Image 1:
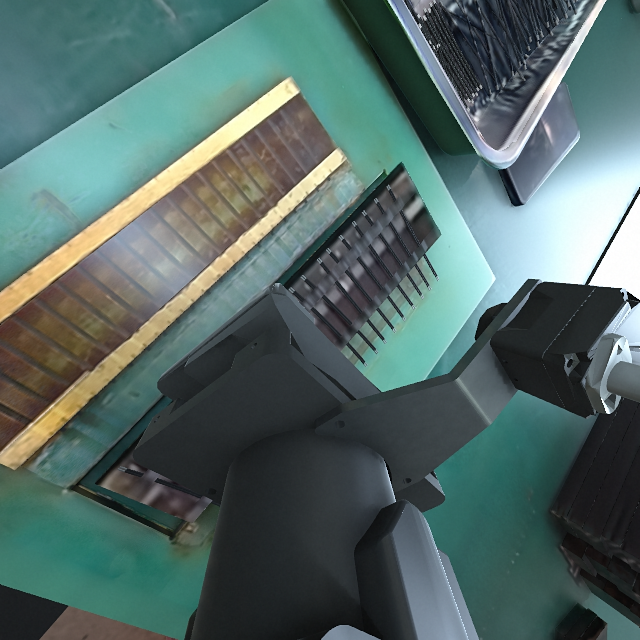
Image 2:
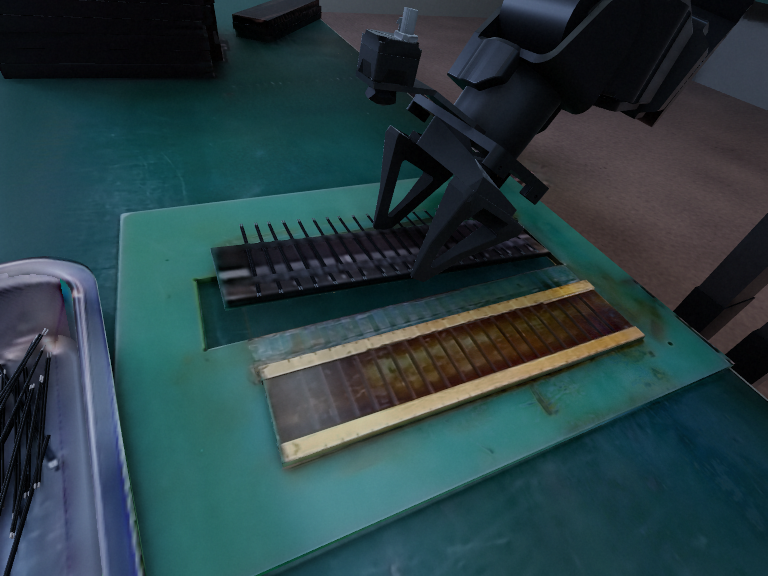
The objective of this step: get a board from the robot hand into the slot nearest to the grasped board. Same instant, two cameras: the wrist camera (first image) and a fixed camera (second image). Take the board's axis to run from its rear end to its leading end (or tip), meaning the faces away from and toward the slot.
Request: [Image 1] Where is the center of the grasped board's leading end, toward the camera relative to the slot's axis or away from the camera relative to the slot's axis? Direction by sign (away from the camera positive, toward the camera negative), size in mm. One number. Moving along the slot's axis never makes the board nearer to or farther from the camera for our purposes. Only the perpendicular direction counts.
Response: -1
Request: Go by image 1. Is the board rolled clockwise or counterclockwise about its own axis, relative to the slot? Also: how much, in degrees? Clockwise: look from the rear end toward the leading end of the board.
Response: Counterclockwise, 2 degrees
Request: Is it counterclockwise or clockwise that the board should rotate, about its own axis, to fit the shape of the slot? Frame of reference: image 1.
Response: Clockwise
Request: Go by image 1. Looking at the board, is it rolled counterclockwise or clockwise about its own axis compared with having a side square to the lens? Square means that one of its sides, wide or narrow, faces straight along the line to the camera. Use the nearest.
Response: Clockwise
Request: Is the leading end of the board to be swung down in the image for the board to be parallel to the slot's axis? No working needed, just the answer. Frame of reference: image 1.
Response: Yes
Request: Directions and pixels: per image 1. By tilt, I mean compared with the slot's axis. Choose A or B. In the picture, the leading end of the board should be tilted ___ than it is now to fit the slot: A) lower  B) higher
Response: A
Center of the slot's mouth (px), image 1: [291, 331]
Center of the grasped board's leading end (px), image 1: [299, 334]
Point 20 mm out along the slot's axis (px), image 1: [301, 334]
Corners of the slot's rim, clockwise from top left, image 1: [383, 170], [424, 235], [172, 538], [70, 489]
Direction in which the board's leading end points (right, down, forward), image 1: [-0.43, -0.20, 0.88]
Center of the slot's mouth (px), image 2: [396, 270]
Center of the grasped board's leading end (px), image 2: [400, 253]
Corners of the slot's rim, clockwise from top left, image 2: [195, 279], [516, 220], [562, 263], [205, 350]
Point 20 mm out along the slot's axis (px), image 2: [399, 252]
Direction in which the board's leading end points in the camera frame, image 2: [-0.16, 0.78, 0.61]
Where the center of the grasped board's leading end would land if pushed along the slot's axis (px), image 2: [397, 271]
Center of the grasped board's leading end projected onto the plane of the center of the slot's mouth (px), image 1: [290, 331]
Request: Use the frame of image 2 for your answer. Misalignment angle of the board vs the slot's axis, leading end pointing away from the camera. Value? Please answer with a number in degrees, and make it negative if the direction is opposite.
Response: -7
